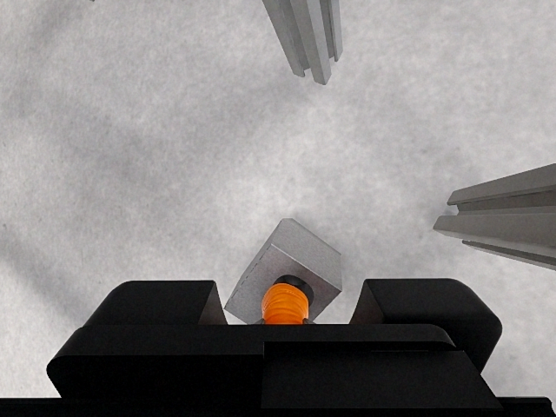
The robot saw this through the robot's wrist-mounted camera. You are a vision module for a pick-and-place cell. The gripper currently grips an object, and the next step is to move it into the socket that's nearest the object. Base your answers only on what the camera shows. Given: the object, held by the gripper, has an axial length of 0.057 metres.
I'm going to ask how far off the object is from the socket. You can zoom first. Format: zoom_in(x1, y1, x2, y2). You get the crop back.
zoom_in(250, 250, 350, 350)
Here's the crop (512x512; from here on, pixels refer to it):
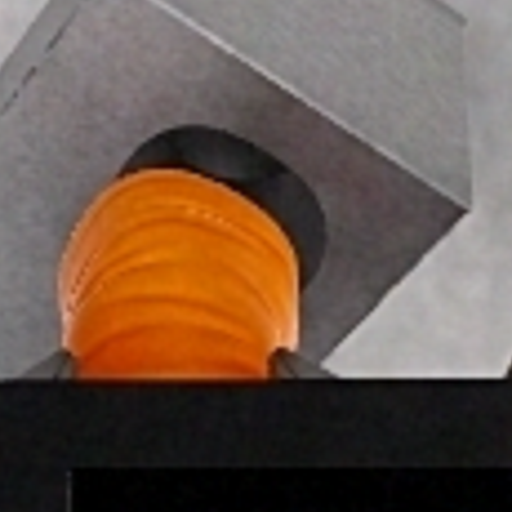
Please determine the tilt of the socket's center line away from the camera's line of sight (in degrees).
39
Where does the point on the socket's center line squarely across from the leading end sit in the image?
(192, 299)
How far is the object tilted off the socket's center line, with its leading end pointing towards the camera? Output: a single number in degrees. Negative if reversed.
-8
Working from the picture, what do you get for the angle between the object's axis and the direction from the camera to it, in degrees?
34
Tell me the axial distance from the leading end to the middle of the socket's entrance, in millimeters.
14.9
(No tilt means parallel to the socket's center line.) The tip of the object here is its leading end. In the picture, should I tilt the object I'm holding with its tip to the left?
No
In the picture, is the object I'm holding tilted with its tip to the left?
Yes
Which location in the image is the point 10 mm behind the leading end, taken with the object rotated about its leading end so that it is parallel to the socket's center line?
(160, 327)
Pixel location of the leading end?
(173, 273)
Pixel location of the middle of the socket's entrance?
(208, 226)
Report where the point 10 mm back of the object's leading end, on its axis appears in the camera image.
(173, 320)
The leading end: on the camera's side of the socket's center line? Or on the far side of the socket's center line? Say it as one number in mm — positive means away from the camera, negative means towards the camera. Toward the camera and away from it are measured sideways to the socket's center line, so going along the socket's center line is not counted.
-3.4
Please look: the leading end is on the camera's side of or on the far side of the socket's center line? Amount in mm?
3.4 mm to the camera's side
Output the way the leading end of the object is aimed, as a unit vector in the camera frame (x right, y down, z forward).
[0.03, -0.24, 0.97]
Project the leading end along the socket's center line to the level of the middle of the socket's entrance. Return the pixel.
(191, 202)
